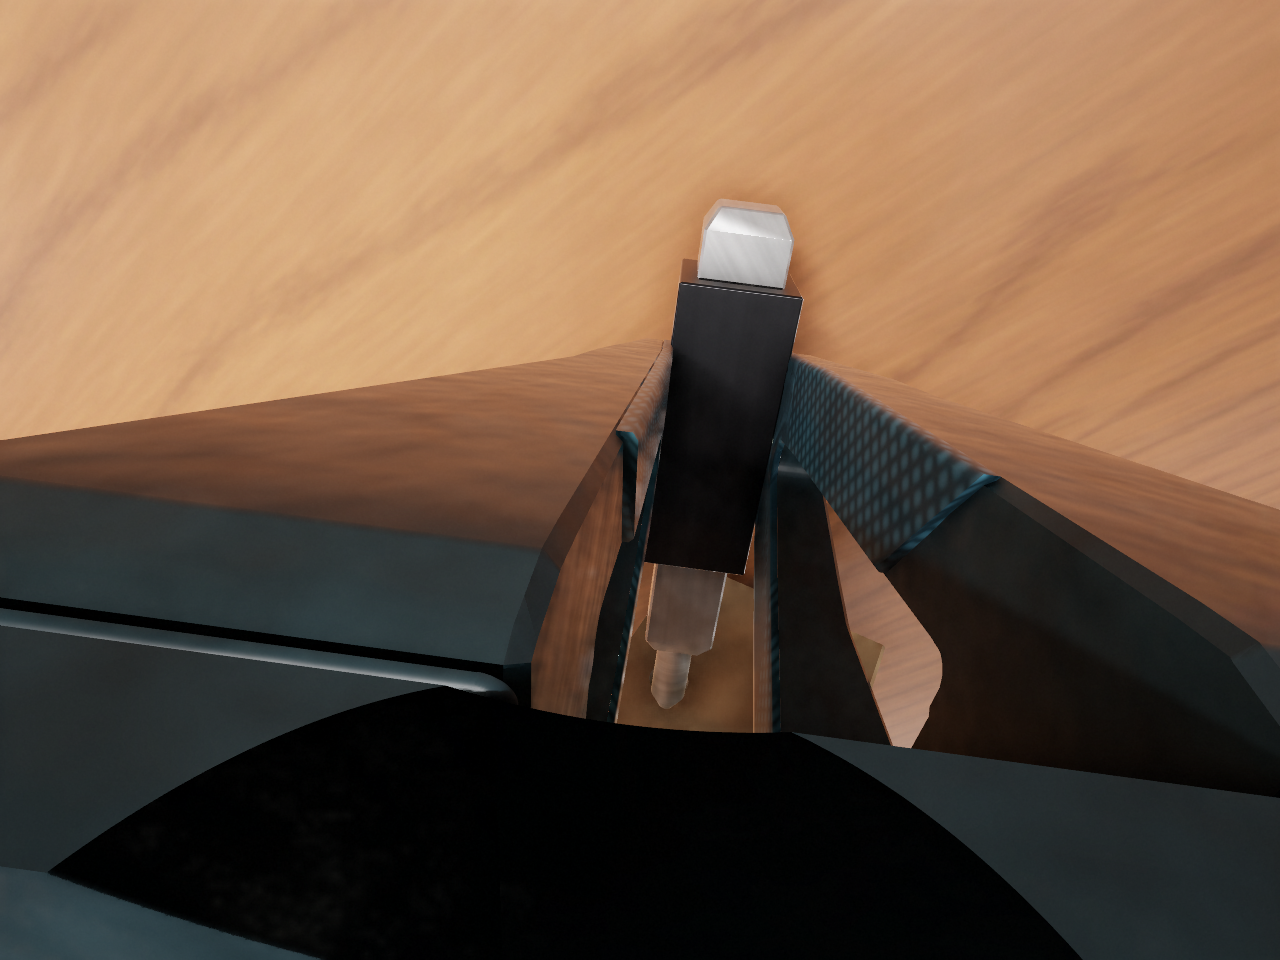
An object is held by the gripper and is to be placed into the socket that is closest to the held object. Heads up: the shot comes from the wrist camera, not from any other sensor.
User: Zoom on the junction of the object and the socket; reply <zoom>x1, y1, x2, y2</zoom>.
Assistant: <zoom>520, 530, 790, 800</zoom>
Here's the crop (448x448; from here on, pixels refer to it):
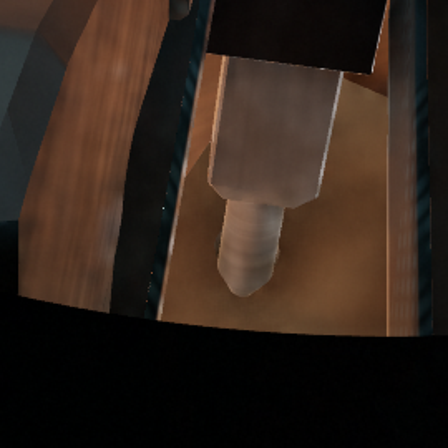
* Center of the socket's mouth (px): [247, 248]
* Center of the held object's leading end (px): [241, 289]
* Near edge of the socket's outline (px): [241, 276]
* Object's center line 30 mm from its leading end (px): [284, 39]
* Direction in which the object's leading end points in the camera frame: [-0.11, 0.88, 0.47]
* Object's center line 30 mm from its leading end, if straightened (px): [280, 85]
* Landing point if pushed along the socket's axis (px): [239, 301]
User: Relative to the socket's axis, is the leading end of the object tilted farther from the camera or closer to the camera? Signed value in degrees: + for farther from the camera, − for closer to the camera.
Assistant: -12
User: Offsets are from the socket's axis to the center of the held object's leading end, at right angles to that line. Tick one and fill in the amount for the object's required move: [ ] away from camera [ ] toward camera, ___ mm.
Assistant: Away from camera, 6 mm
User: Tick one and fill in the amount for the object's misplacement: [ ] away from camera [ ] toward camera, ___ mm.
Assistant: Toward camera, 6 mm
